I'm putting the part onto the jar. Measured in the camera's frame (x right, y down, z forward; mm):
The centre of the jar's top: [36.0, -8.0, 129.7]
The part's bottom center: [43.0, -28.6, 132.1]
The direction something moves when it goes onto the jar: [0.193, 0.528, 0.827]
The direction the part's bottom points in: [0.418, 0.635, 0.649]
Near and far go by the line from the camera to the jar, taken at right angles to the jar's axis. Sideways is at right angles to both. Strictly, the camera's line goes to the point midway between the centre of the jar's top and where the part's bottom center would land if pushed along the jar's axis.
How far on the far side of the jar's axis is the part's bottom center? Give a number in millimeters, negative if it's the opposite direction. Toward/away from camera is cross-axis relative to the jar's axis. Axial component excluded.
20.1
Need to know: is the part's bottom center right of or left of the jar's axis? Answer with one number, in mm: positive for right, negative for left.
4.3
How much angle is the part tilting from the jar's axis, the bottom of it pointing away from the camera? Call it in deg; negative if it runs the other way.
-8
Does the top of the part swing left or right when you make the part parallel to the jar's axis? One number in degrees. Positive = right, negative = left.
16
